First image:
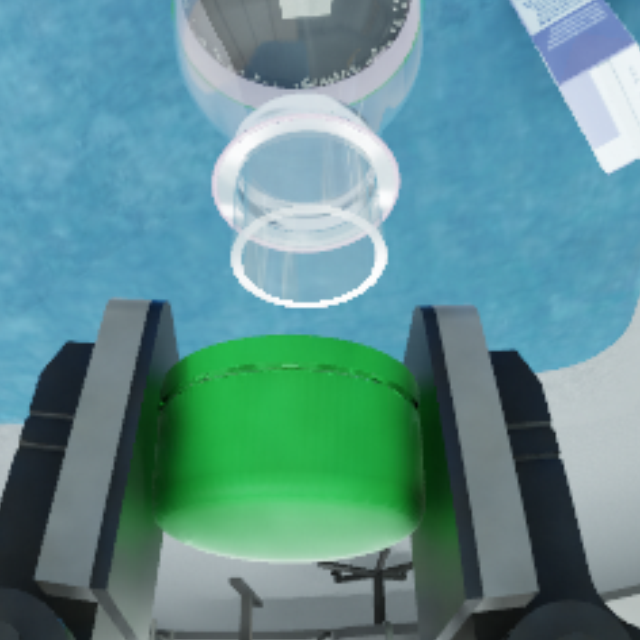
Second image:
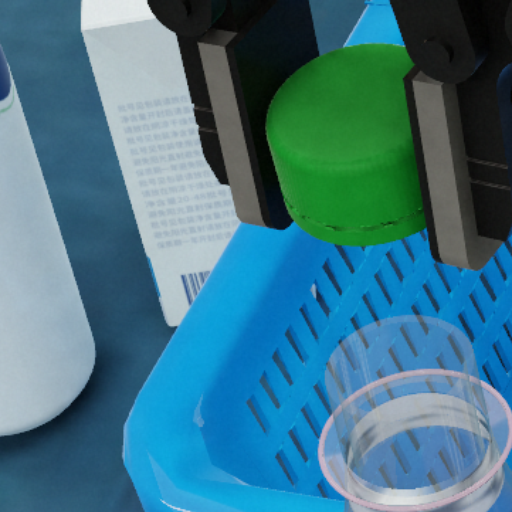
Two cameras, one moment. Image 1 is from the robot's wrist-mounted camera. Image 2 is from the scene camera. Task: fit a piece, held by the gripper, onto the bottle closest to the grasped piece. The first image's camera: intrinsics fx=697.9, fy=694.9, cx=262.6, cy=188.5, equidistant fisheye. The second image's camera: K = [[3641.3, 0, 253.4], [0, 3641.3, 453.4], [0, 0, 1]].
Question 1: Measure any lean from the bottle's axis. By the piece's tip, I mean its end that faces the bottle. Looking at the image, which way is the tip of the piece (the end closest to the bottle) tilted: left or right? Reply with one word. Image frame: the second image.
right

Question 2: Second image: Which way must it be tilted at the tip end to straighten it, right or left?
left

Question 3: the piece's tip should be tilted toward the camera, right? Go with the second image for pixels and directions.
yes

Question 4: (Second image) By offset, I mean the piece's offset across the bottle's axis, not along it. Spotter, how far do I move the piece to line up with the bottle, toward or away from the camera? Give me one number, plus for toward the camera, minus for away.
+10.4 mm
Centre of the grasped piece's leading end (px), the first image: [289, 399]
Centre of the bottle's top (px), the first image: [308, 260]
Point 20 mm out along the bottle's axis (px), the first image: [312, 366]
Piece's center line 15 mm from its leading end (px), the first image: [287, 518]
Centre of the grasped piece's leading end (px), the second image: [378, 178]
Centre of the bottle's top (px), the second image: [399, 367]
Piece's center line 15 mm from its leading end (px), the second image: [358, 110]
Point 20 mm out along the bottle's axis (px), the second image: [378, 277]
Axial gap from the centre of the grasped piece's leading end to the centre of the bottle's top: 31.3 mm
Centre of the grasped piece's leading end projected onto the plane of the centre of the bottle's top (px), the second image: [410, 321]
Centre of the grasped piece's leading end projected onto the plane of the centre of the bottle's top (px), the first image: [288, 214]
